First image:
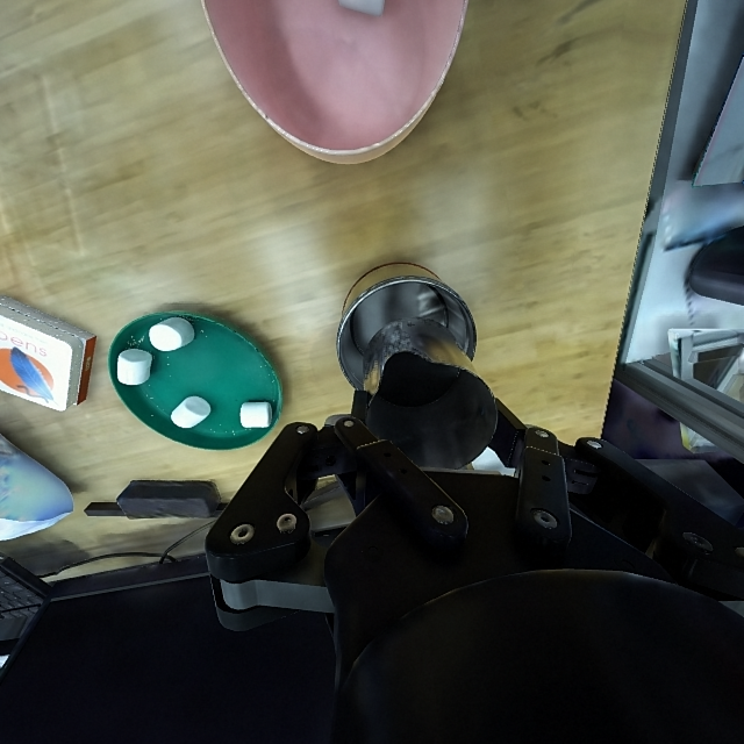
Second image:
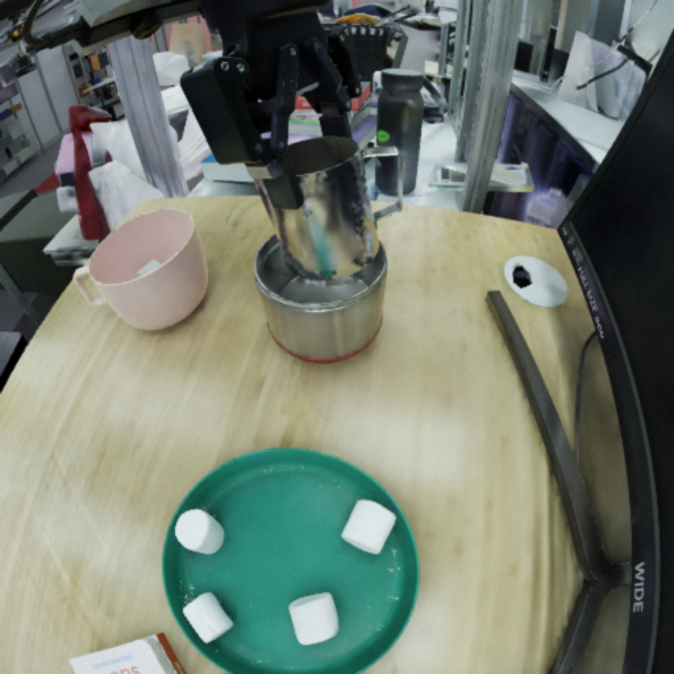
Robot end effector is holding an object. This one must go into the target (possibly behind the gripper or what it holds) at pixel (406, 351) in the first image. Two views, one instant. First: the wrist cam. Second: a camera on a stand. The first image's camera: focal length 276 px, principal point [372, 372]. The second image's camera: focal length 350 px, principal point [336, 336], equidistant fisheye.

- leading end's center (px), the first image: [412, 365]
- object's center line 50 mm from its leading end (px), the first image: [420, 393]
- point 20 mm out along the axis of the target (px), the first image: [410, 362]
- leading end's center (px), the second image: [331, 248]
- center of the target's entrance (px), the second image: [319, 255]
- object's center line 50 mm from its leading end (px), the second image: [319, 196]
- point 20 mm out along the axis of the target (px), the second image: [318, 236]
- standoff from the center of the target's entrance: 8 mm
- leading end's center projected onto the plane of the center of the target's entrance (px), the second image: [331, 255]
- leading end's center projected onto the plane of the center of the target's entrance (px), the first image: [410, 361]
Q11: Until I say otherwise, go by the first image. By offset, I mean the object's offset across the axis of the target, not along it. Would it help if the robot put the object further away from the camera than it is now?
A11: No
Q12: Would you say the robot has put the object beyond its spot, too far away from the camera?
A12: Yes
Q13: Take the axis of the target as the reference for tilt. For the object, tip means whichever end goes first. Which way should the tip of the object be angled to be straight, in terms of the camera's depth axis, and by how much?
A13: Toward the camera, 8°
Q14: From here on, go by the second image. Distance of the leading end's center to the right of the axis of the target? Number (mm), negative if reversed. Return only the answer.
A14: 10
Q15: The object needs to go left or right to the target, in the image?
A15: Left
